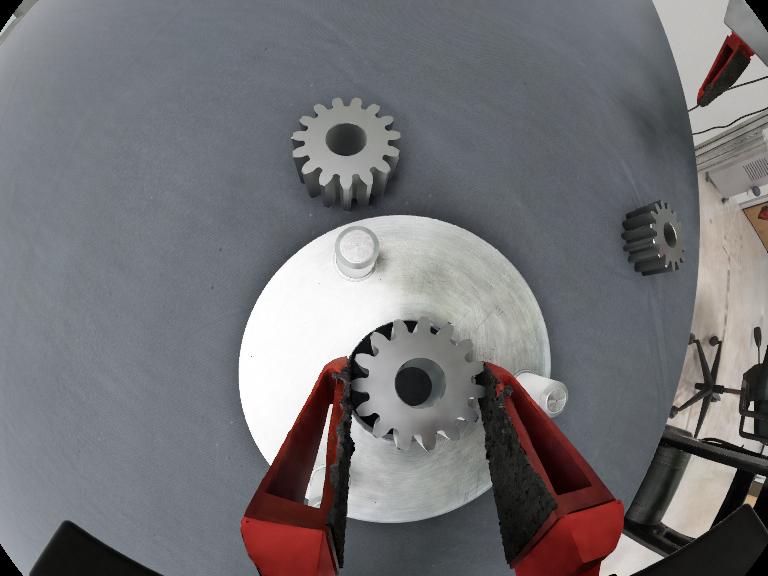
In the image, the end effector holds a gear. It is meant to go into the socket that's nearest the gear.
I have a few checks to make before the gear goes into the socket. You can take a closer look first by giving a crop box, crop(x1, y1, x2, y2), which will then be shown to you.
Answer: crop(280, 240, 530, 490)
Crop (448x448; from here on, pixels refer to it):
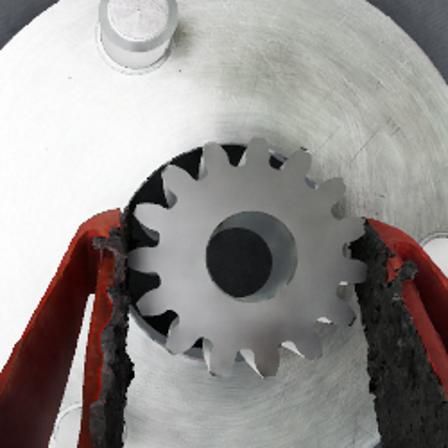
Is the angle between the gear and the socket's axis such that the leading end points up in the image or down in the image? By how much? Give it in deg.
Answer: Down, 15.1°
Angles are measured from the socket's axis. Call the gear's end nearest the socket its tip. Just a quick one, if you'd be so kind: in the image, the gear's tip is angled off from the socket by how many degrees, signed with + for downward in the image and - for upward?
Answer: +15.1°
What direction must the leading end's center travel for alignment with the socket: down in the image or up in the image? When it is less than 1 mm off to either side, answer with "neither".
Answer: neither
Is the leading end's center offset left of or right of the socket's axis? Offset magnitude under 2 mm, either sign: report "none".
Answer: none
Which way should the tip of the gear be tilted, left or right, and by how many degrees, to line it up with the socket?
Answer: Left, 5.5 degrees
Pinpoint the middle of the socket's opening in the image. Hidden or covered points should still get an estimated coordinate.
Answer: [229, 257]
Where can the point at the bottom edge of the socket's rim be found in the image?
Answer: [228, 361]
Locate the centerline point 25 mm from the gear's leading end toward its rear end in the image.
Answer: [251, 256]
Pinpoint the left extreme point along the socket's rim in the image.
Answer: [114, 259]
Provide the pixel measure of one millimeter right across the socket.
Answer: 4.4
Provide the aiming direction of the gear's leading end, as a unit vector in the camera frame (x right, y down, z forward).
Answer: [-0.02, 0.34, 0.94]
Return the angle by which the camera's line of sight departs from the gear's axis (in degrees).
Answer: 6.3°
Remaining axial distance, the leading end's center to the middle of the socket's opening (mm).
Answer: 7.7 mm
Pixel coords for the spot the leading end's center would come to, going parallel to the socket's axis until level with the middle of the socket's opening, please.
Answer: [229, 255]
